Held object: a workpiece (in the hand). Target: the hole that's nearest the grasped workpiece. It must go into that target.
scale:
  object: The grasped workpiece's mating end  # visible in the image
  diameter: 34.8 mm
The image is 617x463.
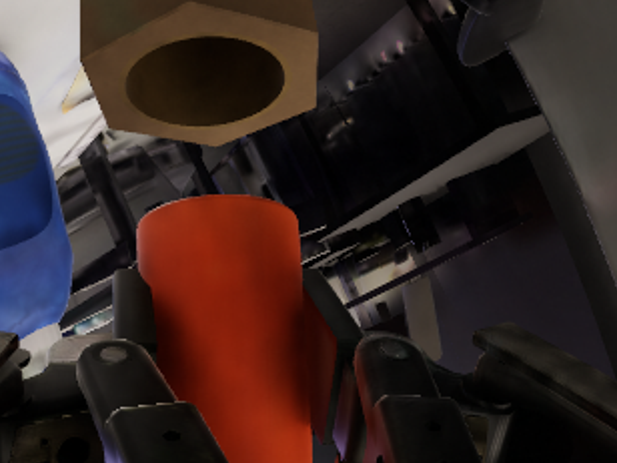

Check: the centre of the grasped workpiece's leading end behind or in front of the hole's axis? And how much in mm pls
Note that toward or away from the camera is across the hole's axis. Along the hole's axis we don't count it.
behind, 2.3 mm
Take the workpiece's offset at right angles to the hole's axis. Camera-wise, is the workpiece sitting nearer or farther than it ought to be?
farther
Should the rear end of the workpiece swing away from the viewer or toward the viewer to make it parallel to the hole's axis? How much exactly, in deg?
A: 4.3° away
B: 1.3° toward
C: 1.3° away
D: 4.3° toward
D
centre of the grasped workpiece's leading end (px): [217, 221]
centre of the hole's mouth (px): [205, 85]
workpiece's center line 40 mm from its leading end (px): [225, 408]
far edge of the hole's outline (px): [209, 126]
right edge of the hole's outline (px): [285, 79]
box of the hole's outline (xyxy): [125, 36, 284, 126]
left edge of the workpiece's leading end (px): [137, 226]
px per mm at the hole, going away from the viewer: 2.4
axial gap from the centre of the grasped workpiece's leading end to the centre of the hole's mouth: 33.6 mm
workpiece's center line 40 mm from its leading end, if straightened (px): [227, 406]
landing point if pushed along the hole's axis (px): [206, 90]
